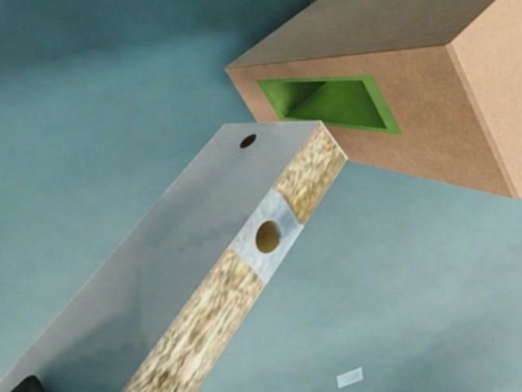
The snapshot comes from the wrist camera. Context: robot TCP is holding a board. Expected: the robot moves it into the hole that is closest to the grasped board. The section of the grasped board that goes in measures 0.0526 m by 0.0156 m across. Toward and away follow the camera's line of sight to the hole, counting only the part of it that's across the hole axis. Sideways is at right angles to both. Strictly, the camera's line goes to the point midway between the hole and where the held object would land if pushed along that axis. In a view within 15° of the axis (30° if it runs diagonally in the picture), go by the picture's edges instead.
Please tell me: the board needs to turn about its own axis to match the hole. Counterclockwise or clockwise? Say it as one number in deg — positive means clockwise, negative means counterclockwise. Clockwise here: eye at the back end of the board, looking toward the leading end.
-0.4
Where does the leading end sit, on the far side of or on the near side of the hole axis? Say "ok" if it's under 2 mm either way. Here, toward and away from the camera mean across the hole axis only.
Far side
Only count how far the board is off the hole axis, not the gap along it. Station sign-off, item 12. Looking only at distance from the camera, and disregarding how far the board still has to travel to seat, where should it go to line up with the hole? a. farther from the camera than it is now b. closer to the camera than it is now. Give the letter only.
b
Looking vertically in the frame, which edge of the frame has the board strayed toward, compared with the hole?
The bottom edge
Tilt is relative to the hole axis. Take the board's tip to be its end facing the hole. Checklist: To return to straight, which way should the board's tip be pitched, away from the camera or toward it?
The tip should be pitched 5.0° toward the camera.
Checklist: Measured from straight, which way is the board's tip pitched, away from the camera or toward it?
The tip is pitched 5.0° away from the camera.
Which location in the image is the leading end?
[277, 138]
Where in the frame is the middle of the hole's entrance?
[315, 102]
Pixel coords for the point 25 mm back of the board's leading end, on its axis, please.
[234, 194]
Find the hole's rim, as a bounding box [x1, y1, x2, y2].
[263, 80, 387, 129]
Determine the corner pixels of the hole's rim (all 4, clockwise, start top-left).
[263, 82], [362, 80], [387, 129], [284, 117]
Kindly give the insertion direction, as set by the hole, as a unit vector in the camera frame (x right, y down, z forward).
[0.75, -0.58, 0.34]
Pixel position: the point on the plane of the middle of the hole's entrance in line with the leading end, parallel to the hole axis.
[308, 112]
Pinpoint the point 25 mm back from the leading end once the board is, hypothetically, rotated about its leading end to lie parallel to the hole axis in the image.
[222, 185]
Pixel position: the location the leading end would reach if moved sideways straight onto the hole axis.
[283, 129]
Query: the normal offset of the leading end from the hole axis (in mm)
9.3 mm
